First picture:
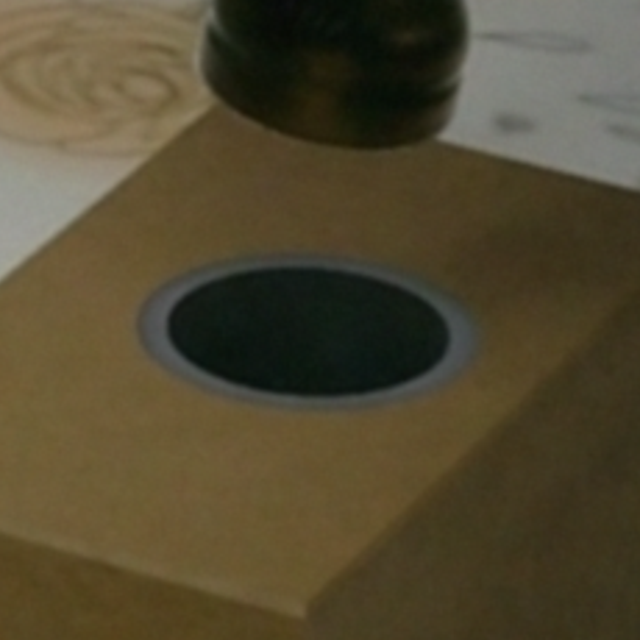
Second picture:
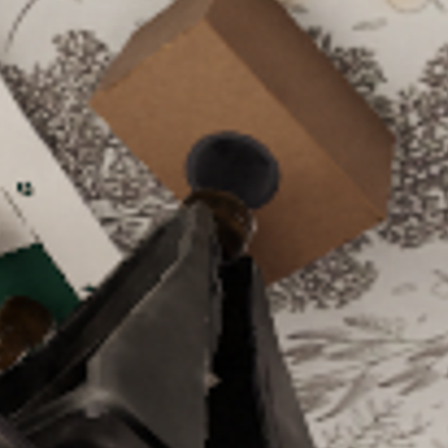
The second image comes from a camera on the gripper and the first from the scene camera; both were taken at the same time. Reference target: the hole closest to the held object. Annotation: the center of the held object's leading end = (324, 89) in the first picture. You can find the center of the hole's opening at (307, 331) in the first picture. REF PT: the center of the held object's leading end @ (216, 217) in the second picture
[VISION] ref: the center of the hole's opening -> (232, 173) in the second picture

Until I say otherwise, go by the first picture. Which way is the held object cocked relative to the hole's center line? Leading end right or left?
left
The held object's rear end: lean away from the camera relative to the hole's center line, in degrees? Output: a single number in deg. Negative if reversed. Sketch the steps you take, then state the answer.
If it were straight, the held object would be seen about 64° from end-on
It's seen about 64° from end-on
Its rear end leans 64 - 64 = 0°
Answer: 0
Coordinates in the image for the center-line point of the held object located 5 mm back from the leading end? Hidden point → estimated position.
(342, 17)
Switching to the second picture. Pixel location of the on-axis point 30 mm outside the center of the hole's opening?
(202, 255)
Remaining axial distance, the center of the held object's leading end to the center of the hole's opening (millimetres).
16.6 mm
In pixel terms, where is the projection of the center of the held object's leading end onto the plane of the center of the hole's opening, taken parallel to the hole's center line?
(232, 173)
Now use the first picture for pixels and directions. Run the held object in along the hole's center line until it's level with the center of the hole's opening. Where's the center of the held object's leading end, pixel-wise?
(311, 330)
